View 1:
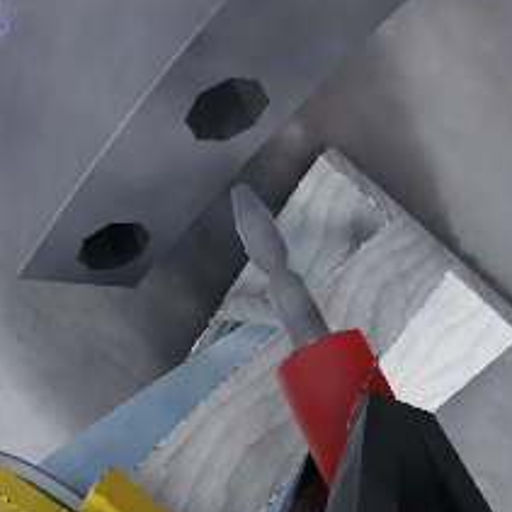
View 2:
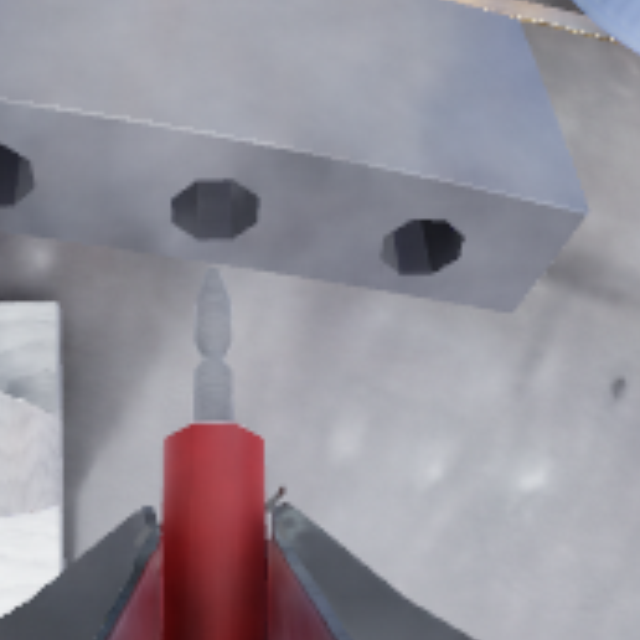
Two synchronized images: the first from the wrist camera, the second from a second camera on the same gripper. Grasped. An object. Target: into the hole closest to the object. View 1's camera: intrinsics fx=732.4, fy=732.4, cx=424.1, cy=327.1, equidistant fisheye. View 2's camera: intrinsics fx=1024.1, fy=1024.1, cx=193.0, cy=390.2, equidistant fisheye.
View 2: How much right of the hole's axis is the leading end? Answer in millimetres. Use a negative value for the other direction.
-0.7
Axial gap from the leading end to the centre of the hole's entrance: 18.4 mm
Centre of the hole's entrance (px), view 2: [215, 210]
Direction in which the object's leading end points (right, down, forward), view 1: [-0.47, -0.83, 0.29]

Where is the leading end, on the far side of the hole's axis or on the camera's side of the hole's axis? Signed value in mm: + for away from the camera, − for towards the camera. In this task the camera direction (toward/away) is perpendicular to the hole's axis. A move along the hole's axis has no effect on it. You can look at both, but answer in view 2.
-5.0

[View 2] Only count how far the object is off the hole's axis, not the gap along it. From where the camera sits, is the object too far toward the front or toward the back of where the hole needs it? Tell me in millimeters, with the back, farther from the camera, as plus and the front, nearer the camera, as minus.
-5.0 mm
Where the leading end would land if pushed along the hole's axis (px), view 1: [202, 112]
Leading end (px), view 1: [238, 188]
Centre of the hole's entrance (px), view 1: [228, 110]
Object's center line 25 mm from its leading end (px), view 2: [213, 404]
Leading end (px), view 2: [212, 272]

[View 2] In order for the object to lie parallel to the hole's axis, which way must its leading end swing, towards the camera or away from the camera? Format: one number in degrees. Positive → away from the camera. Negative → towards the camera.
1

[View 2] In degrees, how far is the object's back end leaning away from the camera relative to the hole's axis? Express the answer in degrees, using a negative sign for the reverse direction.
1
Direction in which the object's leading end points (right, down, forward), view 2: [0.01, -0.84, 0.55]

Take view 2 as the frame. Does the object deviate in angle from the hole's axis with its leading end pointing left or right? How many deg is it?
1° right
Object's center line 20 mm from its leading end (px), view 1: [285, 287]
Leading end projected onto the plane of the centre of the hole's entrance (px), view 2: [210, 191]
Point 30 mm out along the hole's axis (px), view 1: [292, 238]
